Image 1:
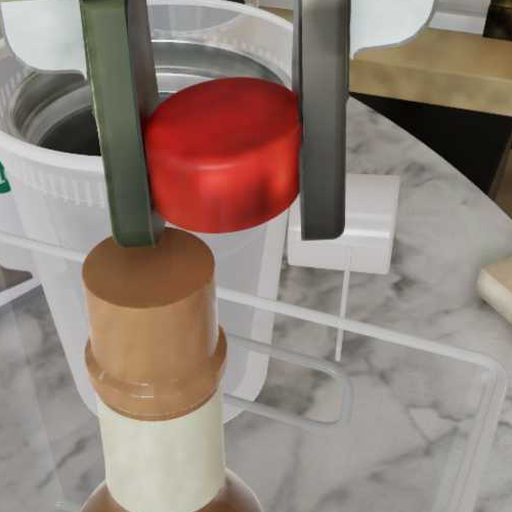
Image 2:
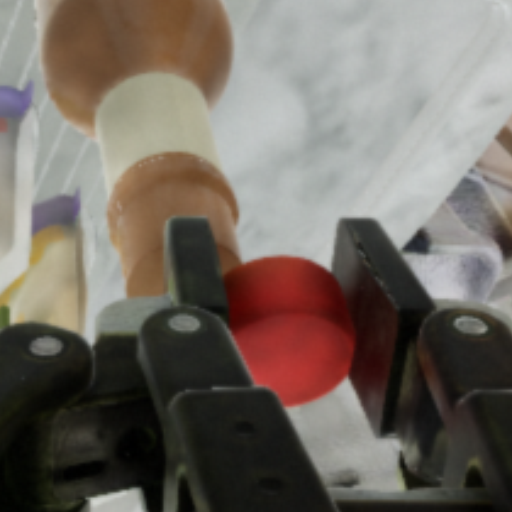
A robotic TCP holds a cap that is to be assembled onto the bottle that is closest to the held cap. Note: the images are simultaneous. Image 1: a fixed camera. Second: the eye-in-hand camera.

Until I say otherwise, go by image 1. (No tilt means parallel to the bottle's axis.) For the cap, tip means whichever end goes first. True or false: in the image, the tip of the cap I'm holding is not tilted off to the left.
True

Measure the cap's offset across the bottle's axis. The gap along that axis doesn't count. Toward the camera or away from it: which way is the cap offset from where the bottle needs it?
Away

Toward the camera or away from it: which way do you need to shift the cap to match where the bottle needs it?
Toward

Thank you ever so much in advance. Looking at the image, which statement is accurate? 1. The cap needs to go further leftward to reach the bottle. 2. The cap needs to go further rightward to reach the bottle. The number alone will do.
1

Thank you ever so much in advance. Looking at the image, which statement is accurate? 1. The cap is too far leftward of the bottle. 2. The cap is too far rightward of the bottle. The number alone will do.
2
